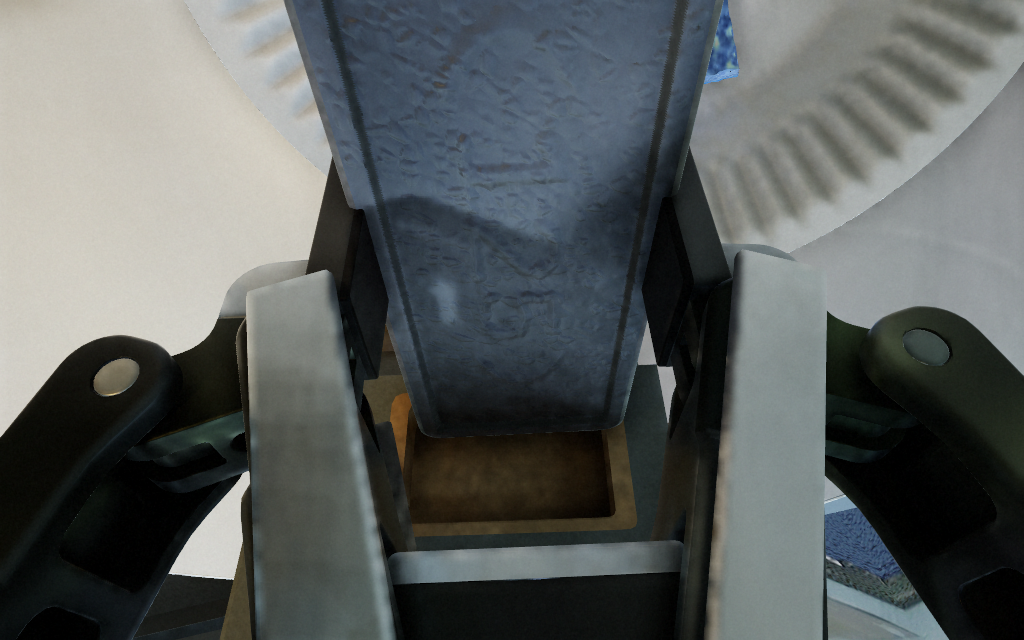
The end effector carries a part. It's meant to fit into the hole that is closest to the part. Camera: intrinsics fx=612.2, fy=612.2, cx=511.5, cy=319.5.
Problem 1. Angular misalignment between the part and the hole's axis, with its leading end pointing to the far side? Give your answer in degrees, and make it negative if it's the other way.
-1.2
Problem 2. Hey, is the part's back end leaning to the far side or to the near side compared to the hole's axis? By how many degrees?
1.2° to the far side
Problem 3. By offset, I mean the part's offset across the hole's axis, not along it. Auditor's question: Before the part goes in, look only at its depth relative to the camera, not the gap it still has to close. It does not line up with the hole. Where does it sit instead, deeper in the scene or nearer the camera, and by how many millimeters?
Deeper in the scene, 19.1 mm
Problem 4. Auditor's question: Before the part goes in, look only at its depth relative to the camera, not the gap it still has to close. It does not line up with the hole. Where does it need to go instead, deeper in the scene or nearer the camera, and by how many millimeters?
Nearer the camera, 19.1 mm
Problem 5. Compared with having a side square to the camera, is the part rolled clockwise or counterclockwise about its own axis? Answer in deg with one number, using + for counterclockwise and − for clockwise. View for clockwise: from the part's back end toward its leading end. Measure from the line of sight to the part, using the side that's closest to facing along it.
1.0
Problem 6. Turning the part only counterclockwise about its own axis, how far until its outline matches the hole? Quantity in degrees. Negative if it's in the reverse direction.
-1.4
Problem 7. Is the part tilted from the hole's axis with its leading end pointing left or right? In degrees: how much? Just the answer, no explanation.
1.3° left
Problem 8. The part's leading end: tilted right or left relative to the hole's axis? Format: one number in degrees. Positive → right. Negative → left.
-1.3
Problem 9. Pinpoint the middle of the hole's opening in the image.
(506, 456)
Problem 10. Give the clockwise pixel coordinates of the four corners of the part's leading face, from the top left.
(432, 340), (599, 331), (615, 431), (428, 441)
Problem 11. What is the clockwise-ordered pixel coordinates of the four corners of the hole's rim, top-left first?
(409, 402), (602, 395), (616, 517), (398, 524)
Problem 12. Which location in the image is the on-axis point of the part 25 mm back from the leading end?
(517, 327)
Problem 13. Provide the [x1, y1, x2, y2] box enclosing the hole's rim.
[398, 395, 616, 524]
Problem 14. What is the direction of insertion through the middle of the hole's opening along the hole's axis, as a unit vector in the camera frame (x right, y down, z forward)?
[0.05, 0.59, 0.81]
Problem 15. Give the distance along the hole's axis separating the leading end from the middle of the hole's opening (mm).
2.1
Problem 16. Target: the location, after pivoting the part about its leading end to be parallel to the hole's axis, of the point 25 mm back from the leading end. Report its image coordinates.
(514, 329)
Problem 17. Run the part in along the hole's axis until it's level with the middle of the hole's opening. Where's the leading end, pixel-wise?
(519, 387)
